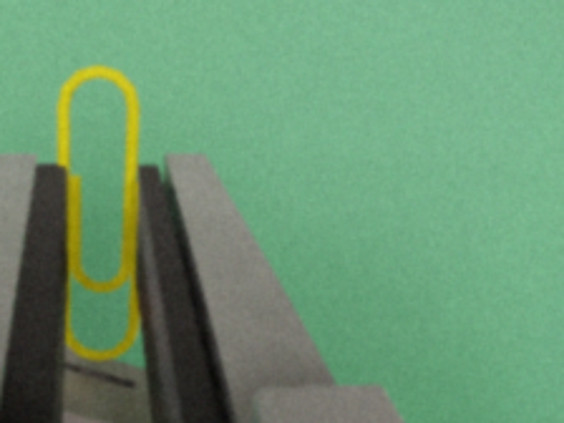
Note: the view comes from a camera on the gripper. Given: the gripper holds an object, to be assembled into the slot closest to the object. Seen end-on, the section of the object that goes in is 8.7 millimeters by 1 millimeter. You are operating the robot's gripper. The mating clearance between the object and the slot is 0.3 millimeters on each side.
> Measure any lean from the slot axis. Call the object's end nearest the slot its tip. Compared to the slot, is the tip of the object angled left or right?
Right.
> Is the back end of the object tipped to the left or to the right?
left
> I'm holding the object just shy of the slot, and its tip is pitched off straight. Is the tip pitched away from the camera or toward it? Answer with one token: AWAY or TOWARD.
AWAY
